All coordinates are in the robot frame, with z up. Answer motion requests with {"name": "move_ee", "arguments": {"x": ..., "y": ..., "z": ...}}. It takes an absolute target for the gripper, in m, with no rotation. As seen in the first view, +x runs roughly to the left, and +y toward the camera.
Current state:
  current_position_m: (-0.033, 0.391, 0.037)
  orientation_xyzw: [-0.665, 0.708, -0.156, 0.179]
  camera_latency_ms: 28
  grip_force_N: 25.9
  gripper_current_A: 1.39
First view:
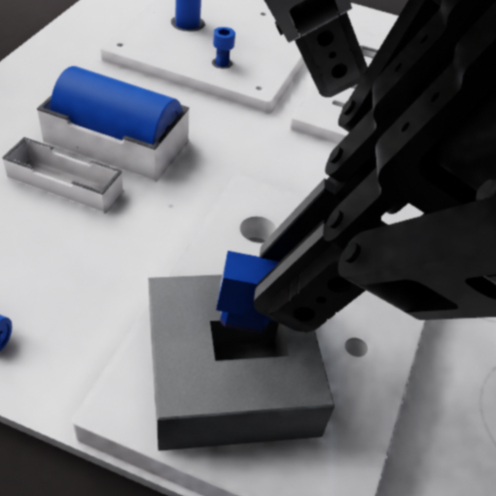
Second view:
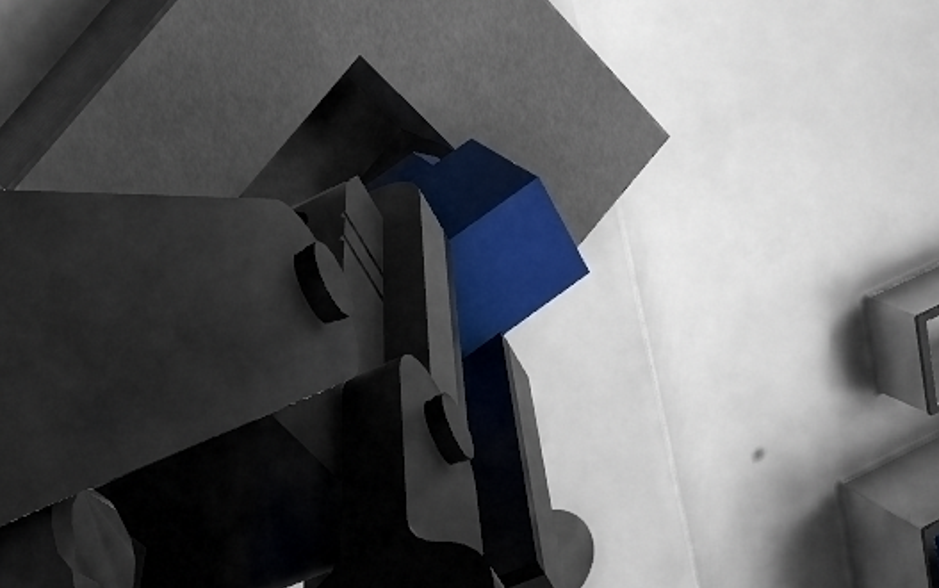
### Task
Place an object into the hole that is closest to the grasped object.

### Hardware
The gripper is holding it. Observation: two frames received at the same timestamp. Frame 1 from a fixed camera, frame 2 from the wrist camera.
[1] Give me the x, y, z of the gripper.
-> (-0.033, 0.391, 0.037)
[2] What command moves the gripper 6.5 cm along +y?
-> {"name": "move_ee", "arguments": {"x": -0.033, "y": 0.456, "z": 0.037}}
